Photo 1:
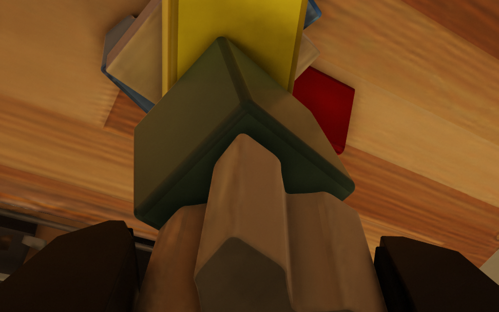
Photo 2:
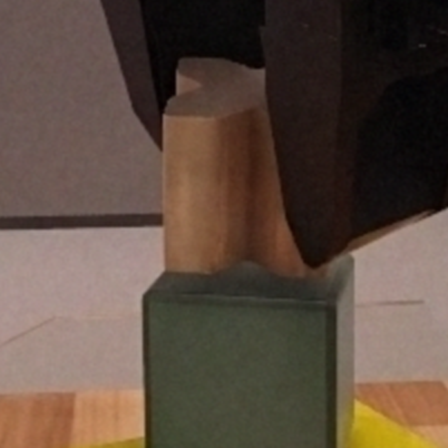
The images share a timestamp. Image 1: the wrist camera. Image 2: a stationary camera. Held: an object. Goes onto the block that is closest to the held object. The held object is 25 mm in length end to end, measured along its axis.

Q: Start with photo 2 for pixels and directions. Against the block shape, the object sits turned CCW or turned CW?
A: CCW
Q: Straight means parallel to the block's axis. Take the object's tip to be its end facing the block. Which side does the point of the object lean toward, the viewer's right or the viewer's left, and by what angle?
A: The viewer's left, 1.7°
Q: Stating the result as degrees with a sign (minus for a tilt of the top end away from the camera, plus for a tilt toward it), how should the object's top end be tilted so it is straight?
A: -13.8°
